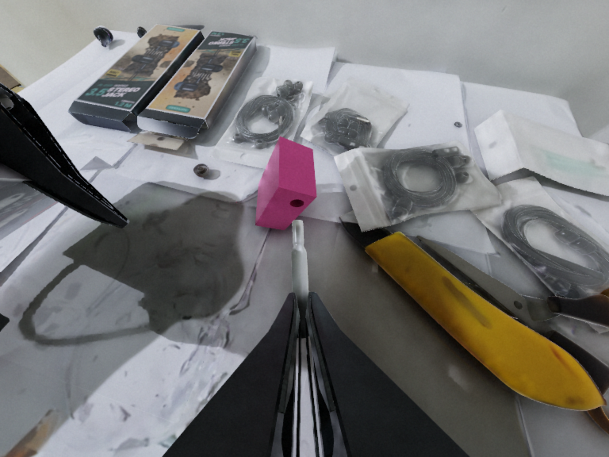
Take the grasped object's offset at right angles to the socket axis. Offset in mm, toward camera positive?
9.4 mm
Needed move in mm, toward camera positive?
-9.4 mm
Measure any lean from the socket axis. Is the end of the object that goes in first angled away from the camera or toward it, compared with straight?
toward
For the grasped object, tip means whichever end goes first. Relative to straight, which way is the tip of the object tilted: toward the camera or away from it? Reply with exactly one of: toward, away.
toward
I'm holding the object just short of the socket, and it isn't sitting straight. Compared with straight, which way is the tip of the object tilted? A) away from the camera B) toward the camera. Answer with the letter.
B
